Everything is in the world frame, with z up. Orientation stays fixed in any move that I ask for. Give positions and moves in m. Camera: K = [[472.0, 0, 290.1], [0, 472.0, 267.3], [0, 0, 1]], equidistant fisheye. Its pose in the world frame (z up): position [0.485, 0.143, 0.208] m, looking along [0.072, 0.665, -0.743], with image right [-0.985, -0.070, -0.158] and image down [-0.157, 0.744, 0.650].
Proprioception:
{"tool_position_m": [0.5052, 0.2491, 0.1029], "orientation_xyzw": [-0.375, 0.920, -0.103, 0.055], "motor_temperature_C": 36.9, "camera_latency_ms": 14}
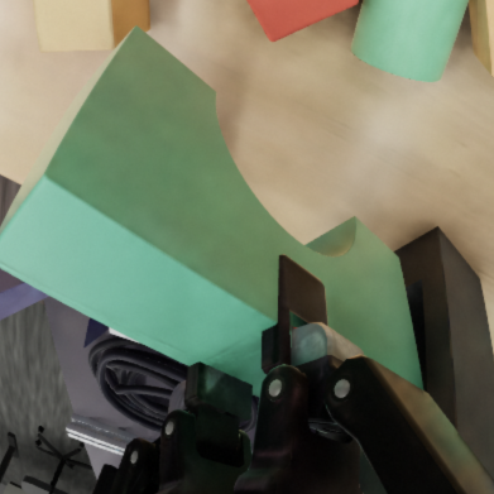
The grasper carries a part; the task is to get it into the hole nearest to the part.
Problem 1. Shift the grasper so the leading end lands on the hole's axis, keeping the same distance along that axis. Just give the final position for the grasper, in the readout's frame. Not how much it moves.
[0.5054, 0.2493, 0.1031]
